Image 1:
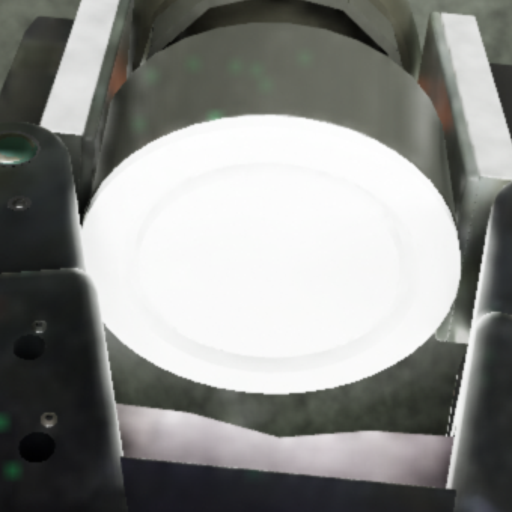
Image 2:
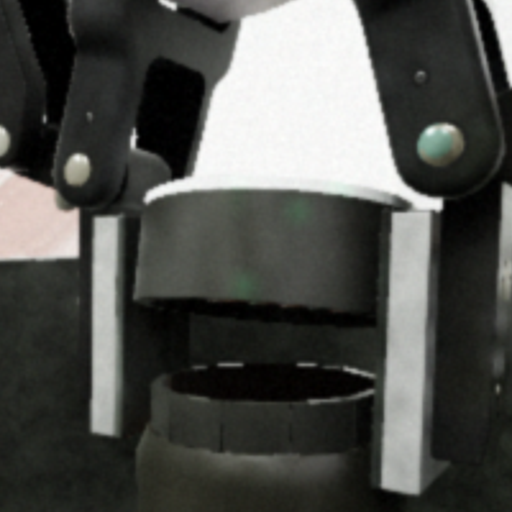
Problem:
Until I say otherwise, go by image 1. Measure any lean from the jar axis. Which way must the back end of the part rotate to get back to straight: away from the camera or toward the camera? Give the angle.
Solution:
Toward the camera, 11°
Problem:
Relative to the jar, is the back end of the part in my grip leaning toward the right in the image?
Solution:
No
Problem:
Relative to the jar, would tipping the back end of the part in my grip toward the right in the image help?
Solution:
Yes
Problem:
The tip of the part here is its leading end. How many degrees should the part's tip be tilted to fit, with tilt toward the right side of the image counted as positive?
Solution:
-3°
